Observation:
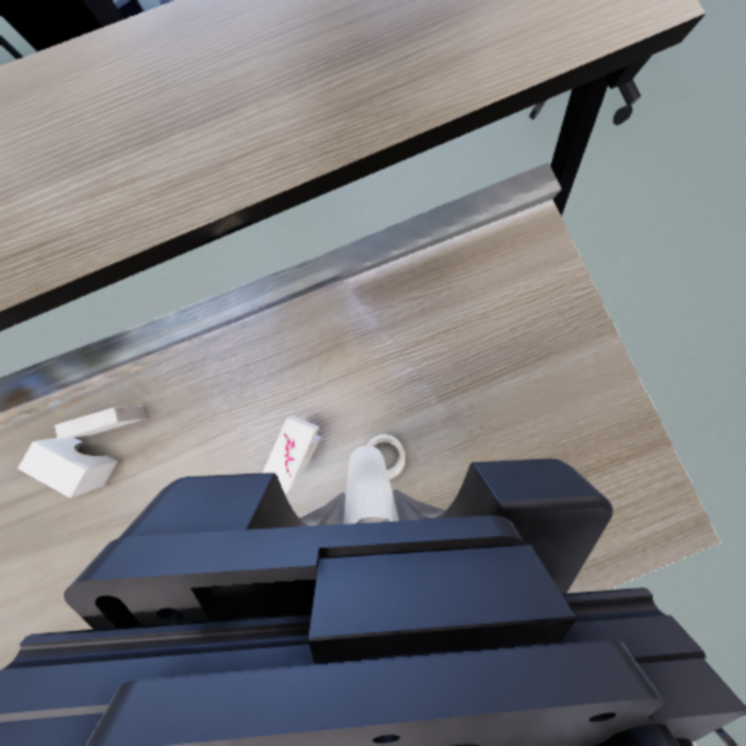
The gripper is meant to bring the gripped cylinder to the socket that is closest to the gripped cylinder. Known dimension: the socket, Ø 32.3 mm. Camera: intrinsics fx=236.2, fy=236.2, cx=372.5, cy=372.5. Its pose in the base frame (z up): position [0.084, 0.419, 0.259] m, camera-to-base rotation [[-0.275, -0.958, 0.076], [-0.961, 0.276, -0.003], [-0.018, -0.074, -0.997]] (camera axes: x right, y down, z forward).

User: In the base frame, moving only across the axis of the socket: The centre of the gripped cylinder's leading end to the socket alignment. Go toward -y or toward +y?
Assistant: -y

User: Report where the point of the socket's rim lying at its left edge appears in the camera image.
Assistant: (367, 458)

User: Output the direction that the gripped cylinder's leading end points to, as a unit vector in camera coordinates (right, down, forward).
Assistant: [-0.05, -0.05, 1.00]

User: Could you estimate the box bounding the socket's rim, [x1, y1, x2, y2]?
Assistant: [367, 441, 400, 475]

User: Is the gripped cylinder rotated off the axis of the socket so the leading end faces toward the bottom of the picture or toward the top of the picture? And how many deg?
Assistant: 7 degrees up

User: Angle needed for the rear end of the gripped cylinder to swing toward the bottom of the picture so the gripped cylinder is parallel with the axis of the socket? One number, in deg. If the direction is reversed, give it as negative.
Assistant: -7

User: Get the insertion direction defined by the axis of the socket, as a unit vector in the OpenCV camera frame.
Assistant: [0.02, 0.07, 1.00]

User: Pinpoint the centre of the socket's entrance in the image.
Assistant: (384, 458)

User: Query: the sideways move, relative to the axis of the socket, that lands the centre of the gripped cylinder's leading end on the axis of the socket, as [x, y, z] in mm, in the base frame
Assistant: [-10.9, -13.5, 0.0]

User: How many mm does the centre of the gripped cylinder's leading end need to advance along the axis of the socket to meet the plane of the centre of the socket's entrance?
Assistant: Can't tell exactly from this far: roughly 20 to 46 mm. A closer look would help.

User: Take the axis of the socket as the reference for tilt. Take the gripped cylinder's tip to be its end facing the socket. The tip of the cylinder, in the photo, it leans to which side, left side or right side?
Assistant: left

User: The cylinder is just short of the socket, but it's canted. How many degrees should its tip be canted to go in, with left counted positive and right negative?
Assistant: -4°

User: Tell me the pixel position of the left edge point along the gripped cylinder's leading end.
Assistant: (349, 463)

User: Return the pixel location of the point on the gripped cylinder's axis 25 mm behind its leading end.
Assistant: (367, 477)

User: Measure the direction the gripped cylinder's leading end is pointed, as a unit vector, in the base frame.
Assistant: [0.14, 0.04, -0.99]

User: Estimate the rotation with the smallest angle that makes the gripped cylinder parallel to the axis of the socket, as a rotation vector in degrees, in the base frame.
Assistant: [-2, 8, 0]

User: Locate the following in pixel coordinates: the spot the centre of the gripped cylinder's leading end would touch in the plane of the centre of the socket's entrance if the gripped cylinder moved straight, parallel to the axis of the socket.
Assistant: (368, 451)

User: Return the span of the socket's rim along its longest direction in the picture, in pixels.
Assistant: 34

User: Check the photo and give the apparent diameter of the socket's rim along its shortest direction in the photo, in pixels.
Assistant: 33

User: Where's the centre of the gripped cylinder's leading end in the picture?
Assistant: (366, 462)

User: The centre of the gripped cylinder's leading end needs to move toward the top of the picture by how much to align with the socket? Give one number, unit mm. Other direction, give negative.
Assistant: -7

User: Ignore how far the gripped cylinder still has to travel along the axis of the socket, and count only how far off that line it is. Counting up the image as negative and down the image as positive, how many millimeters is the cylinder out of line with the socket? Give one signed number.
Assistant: -7 mm
